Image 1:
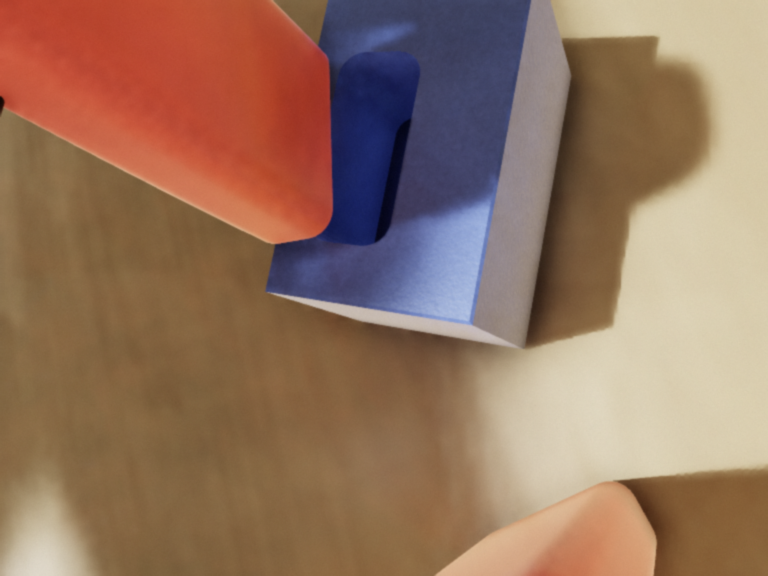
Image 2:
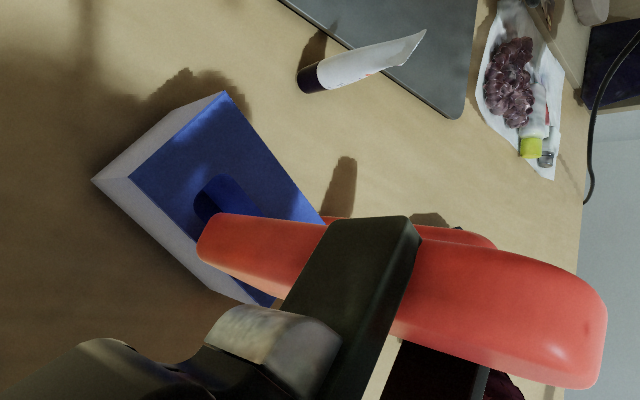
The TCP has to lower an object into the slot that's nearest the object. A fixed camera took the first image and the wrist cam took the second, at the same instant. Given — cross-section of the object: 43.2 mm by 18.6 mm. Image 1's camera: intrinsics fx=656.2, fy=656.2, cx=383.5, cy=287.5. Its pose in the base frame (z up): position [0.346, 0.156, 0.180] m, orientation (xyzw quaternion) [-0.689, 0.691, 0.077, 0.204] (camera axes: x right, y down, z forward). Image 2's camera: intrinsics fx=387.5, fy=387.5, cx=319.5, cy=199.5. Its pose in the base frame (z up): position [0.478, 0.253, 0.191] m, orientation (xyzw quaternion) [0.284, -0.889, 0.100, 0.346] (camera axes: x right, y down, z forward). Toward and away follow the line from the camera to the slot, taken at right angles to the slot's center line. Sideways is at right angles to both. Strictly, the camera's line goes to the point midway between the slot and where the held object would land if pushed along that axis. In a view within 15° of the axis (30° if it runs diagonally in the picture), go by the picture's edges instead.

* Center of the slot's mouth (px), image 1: (363, 146)
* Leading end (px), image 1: (293, 145)
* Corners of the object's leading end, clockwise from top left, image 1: (257, 65), (330, 43), (334, 234), (256, 248)
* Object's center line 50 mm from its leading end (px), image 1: (117, 13)
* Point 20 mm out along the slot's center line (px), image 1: (321, 108)
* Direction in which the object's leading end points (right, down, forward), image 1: [0.39, 0.19, 0.90]
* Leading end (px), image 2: (249, 256)
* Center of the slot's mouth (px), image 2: (242, 225)
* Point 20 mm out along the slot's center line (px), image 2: (270, 229)
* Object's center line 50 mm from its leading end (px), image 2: (342, 278)
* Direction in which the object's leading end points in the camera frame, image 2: [-0.66, -0.01, 0.75]
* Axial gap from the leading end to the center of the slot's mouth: 12 mm
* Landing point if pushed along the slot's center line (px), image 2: (233, 252)
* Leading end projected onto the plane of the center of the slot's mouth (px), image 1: (319, 163)

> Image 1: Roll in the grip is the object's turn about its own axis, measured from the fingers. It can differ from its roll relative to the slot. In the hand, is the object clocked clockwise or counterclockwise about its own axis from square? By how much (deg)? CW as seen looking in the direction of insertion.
Counterclockwise, 14 degrees

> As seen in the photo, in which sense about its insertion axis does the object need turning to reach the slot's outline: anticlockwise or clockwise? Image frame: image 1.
clockwise

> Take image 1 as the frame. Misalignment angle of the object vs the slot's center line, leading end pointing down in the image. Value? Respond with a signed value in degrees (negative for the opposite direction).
0

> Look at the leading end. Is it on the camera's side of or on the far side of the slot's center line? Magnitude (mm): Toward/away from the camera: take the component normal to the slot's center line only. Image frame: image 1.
Far side, 6 mm

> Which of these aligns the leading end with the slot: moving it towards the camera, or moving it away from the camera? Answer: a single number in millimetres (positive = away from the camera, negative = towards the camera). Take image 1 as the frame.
-6
